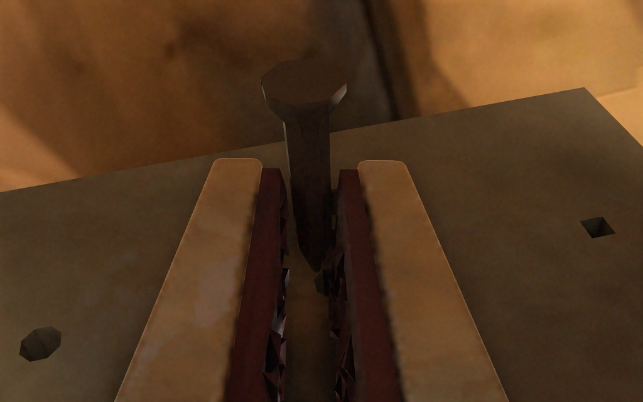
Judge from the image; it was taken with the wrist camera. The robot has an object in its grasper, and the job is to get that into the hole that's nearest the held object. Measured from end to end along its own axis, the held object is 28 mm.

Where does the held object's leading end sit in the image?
(316, 269)
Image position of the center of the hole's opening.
(333, 282)
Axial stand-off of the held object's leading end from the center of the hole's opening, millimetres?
3.6 mm
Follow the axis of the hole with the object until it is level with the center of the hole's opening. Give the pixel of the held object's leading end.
(318, 287)
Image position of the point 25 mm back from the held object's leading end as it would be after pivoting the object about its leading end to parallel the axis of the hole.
(300, 102)
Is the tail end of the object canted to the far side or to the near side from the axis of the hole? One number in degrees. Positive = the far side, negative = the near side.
0
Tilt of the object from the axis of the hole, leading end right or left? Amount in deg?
left, 1 deg
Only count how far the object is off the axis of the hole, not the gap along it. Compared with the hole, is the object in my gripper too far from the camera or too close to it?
It's too close to the camera.
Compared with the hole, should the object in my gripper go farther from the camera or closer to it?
It should go farther from the camera.
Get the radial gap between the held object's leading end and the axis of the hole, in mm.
2.2 mm
